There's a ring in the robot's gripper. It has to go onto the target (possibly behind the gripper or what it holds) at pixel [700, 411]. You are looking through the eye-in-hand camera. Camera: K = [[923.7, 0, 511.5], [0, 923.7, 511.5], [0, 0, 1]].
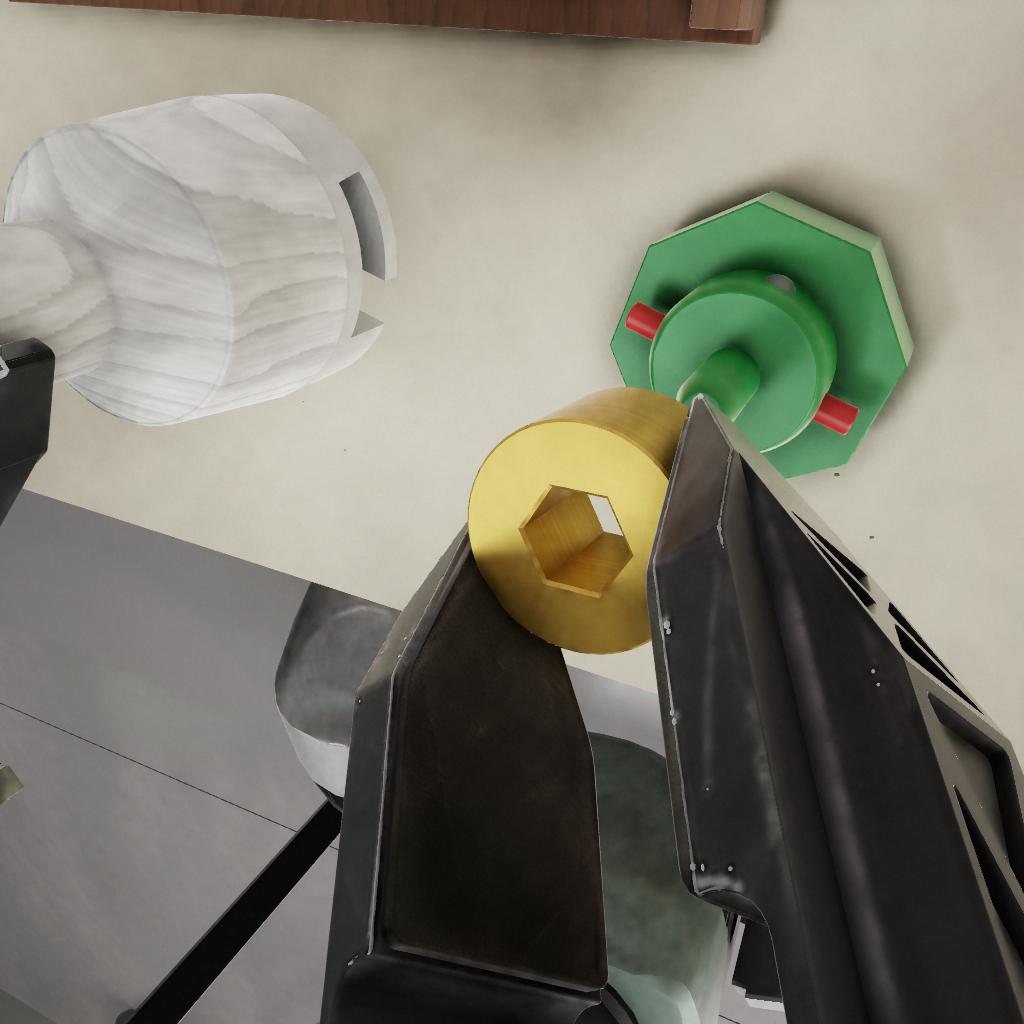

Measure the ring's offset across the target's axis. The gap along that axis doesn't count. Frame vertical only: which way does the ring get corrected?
Toward the top
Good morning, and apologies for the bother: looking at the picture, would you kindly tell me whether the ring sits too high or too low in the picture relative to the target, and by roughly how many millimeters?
Too low, by 2 mm
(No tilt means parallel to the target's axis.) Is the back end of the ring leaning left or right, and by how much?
Left, 2°
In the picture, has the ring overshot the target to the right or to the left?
It has overshot to the left.
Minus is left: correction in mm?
1 mm
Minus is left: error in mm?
-1 mm
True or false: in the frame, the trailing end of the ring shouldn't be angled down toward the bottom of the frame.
False
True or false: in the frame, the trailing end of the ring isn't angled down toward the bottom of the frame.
True
